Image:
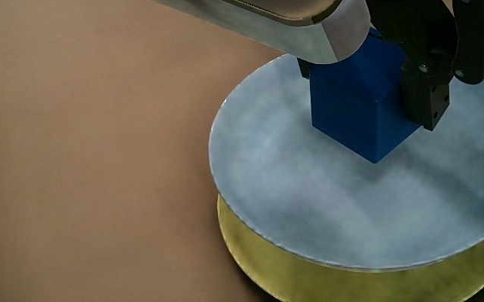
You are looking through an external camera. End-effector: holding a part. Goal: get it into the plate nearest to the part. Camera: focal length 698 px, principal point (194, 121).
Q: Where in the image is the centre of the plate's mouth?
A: (363, 134)
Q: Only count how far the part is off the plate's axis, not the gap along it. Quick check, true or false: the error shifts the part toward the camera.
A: False
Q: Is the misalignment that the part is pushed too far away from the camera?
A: Yes
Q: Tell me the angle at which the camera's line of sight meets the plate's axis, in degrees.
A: 44°
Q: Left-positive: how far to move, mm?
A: 3.6 mm
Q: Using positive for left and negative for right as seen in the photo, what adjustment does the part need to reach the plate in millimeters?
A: +3.6 mm
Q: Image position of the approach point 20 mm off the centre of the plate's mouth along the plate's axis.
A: (363, 110)
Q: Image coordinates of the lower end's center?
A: (369, 123)
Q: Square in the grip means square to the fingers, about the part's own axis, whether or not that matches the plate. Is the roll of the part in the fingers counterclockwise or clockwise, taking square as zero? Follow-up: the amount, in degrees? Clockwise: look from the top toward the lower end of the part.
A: clockwise, 8°
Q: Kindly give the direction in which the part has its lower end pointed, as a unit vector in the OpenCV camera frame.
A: [0.16, 0.72, 0.68]
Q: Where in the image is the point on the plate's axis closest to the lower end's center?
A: (363, 133)
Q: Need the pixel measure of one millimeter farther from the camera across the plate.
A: 1.2
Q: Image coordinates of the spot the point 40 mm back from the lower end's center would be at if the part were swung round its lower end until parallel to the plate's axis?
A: (370, 72)
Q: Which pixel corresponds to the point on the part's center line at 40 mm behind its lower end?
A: (370, 72)
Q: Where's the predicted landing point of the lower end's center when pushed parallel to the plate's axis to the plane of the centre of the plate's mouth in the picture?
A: (369, 125)
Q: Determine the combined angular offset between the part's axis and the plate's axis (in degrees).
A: 1°
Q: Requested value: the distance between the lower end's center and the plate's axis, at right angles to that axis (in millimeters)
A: 9.0 mm
